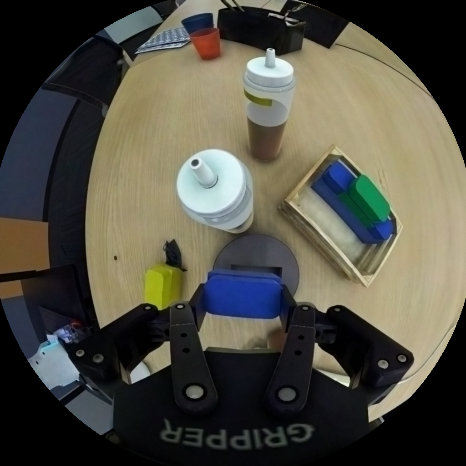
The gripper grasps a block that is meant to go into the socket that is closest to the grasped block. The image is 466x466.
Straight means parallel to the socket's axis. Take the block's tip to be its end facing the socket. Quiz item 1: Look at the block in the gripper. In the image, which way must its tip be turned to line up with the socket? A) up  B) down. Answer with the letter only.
A
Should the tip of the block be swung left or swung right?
It should be swung right.
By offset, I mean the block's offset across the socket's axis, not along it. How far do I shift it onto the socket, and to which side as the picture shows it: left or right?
14.0 mm to the right
